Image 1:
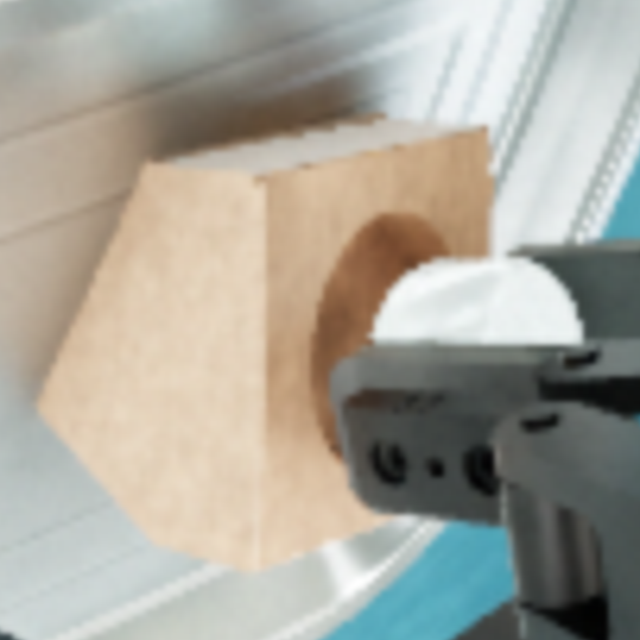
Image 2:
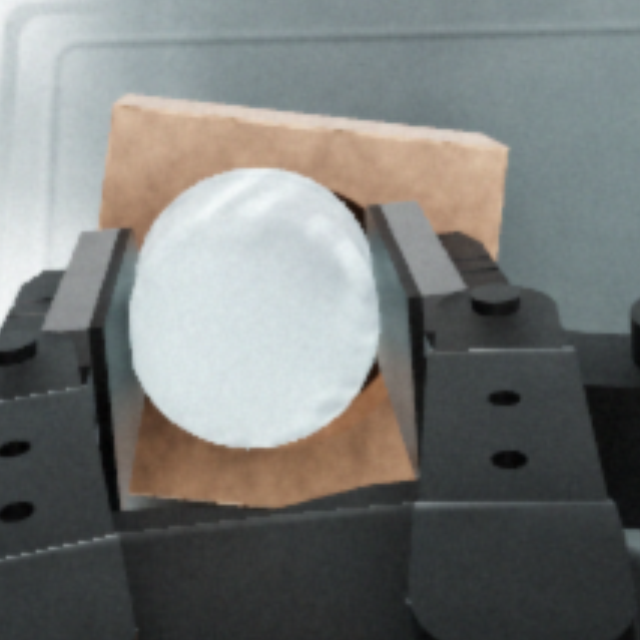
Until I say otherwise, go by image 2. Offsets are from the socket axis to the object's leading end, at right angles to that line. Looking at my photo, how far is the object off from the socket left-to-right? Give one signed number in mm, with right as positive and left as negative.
-4.2 mm
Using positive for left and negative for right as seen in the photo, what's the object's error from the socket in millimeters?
+4.2 mm
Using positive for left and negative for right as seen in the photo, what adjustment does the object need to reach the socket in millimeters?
-4.2 mm
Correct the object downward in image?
Yes
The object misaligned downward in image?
No
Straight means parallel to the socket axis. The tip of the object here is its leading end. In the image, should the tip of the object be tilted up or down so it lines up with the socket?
down
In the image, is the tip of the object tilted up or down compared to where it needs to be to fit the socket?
up
